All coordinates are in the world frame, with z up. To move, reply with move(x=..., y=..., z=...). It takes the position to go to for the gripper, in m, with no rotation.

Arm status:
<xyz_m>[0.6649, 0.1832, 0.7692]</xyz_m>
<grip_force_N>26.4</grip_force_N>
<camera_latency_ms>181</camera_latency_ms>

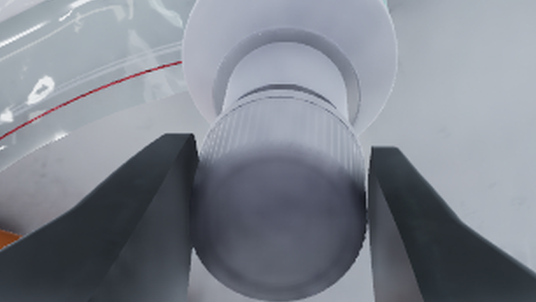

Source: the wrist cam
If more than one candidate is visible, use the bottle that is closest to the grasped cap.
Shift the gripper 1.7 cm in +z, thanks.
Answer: move(x=0.6649, y=0.1832, z=0.7862)
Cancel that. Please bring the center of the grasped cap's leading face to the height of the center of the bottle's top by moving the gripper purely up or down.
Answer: move(x=0.6649, y=0.1832, z=0.7662)
